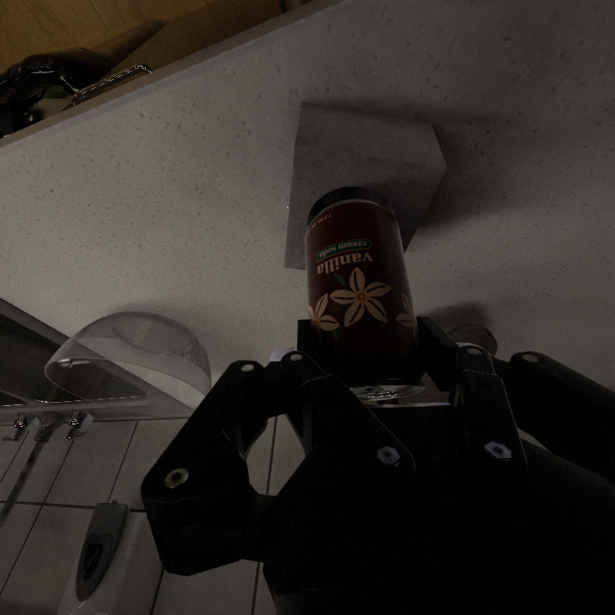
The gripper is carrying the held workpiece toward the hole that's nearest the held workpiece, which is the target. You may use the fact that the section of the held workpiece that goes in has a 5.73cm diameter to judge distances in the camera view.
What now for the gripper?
Swing the held workpiece's tail end 4 degrees to the left and 13 degrees nearer to the camera, pivoting on its leading end. Move the held workpiece 0.5 mm to the right and 9.6 mm further from the camera. Then slide it straight in.
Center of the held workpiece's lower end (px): (349, 224)
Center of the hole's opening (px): (350, 225)
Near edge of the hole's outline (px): (349, 186)
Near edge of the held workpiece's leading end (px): (349, 197)
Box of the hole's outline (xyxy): [307, 186, 394, 256]
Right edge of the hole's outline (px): (394, 222)
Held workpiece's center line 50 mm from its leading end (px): (357, 296)
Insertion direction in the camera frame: [0.06, -0.80, 0.59]
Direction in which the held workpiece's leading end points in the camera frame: [-0.04, -0.91, 0.40]
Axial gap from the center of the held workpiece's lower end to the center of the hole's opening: 11.3 mm
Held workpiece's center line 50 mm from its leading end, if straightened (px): (351, 284)
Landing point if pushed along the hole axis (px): (349, 213)
